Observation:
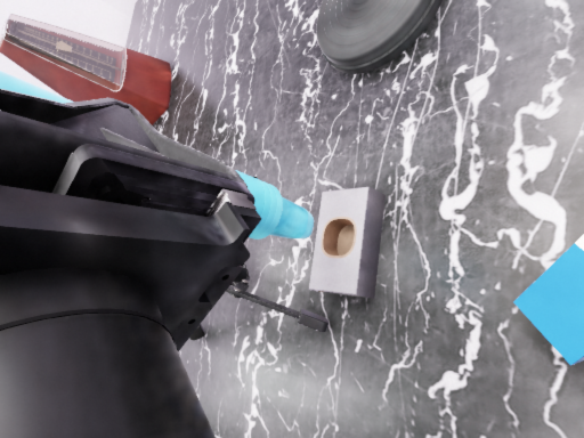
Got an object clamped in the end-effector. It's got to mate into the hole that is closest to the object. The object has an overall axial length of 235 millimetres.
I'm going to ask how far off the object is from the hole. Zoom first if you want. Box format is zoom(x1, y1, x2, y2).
zoom(220, 150, 360, 290)
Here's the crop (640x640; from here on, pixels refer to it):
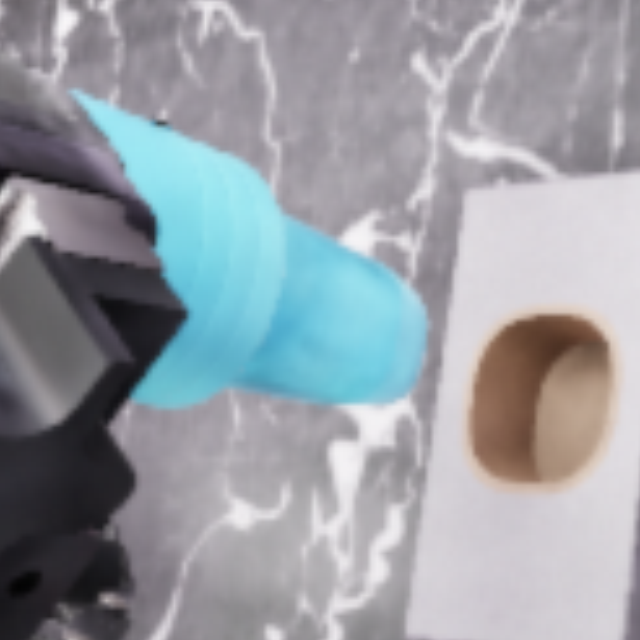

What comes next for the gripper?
It's lined up and straight, so guide it straight in.
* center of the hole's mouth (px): [538, 398]
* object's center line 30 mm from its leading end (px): [232, 294]
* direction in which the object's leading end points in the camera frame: [0.69, 0.24, 0.69]
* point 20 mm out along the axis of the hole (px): [452, 368]
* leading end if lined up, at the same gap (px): [389, 346]
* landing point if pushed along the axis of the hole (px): [539, 400]
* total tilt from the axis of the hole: 1°
